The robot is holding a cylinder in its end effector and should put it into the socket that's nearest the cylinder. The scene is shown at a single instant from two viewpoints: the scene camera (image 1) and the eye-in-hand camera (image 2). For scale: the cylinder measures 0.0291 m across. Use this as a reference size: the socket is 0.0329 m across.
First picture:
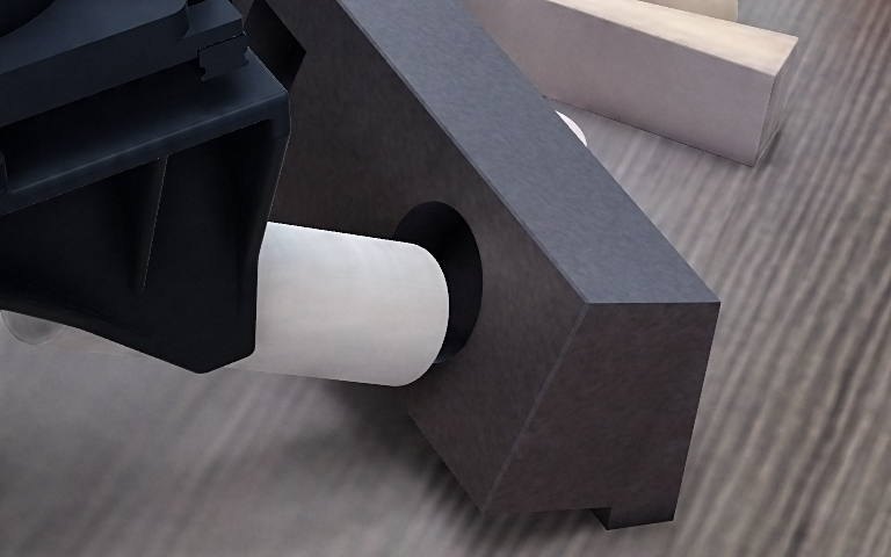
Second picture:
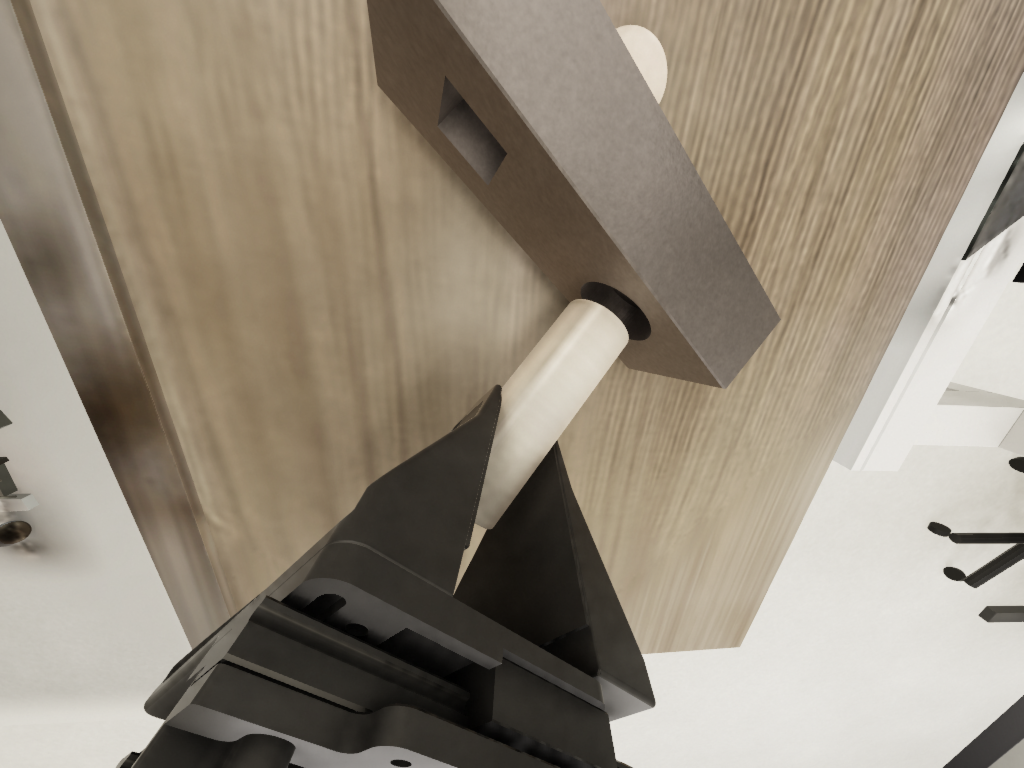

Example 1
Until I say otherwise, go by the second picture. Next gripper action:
Tilt the cylinder's back end 3° to the left and 7° further from the camera, pivoting on its leading end. Shift the cylinder 2 mm to the right and 7 mm nearer to the camera. Then push it straight in.
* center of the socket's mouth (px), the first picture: [432, 282]
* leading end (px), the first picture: [401, 314]
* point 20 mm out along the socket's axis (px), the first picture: [352, 282]
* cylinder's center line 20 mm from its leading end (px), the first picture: [325, 304]
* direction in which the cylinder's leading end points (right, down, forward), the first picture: [0.74, 0.11, 0.66]
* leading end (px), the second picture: [597, 324]
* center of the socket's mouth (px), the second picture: [613, 312]
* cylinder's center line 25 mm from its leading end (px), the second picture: [562, 369]
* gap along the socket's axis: 5 mm
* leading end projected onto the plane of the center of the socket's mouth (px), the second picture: [604, 315]
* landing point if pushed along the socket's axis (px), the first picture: [421, 314]
